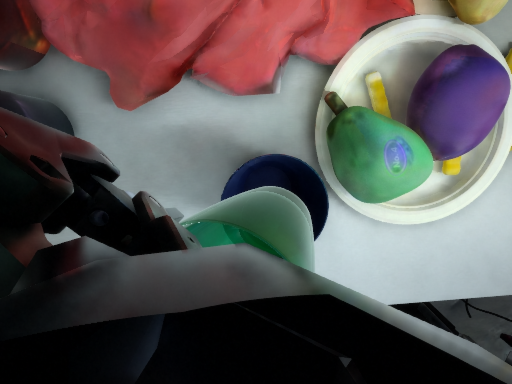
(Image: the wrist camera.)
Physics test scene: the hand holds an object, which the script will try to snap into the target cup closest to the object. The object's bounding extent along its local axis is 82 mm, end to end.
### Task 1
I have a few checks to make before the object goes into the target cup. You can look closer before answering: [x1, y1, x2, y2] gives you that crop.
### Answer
[170, 120, 380, 330]
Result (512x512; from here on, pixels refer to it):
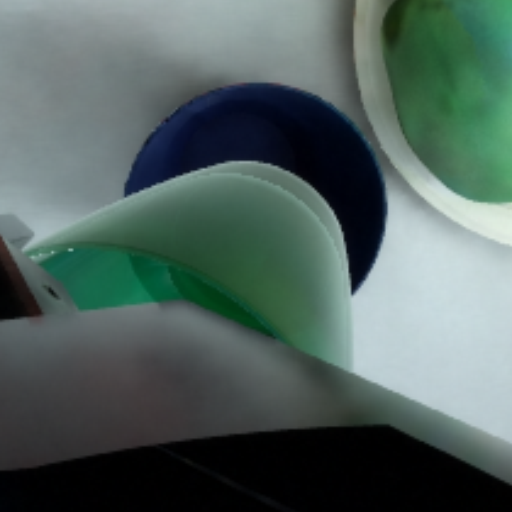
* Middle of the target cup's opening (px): [255, 216]
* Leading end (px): [253, 246]
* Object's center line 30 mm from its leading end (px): [220, 302]
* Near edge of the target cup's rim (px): [214, 94]
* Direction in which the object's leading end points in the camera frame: [0.31, -0.36, 0.88]
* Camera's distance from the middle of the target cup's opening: 22.5 cm
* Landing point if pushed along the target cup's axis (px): [248, 230]
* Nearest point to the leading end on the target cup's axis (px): [261, 231]

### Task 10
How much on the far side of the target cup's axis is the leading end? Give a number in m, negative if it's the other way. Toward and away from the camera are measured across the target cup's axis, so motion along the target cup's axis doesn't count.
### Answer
0.003

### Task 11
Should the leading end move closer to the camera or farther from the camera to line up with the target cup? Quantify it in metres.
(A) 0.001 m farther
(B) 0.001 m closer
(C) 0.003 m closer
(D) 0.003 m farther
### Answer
C

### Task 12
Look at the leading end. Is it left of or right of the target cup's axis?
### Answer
Left

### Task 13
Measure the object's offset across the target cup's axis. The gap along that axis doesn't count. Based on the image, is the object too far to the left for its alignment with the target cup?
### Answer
Yes

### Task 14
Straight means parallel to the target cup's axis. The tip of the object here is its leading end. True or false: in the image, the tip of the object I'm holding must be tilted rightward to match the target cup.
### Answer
False

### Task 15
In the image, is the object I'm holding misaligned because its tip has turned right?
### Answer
Yes

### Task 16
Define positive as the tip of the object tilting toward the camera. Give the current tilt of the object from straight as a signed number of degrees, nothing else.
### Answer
4

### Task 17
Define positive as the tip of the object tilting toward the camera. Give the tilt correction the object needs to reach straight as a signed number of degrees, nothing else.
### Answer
-4
